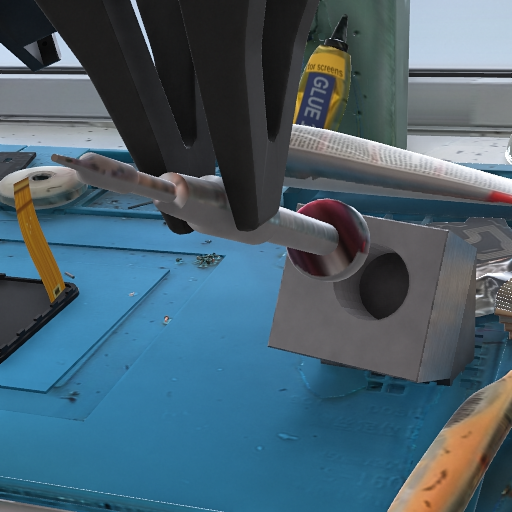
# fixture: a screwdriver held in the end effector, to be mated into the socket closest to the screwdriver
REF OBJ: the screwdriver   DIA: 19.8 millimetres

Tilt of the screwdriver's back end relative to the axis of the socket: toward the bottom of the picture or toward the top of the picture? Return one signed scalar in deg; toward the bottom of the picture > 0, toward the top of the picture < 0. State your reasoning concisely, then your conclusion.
Leading end at [331, 241]
50 mm back along its center line: [261, 220]
If it were straight, that would be at [260, 215]
The difference has a component of 4.7 px toward the bottom of the picture
At about 4.98 px/mm, that's 4.7 / 4.98 = 0.9 mm
Its back end leans asin(0.9 / 50) = 1° that way, so its leading end points toward the top of the picture
So: 1
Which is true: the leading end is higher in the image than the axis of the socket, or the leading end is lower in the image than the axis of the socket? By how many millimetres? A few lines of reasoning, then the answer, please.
Leading end at [331, 241], socket at [370, 281]
Gap along the axis ≈ 52.1 mm
Pushed straight in, it lands at [382, 260]
Its miss has a component of 21.1 px toward the top of the picture
Scale that way ≈ 3.37 px/mm
Offset = 21.1 / 3.37 = 6.3 mm
So: higher, 6.3 mm
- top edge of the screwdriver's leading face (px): [331, 201]
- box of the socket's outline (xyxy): [333, 242, 409, 320]
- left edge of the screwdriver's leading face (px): [293, 243]
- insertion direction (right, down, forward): [0.36, 0.09, 0.93]
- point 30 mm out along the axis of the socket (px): [342, 274]
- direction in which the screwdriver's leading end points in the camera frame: [0.35, 0.07, 0.93]
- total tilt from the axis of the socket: 1°
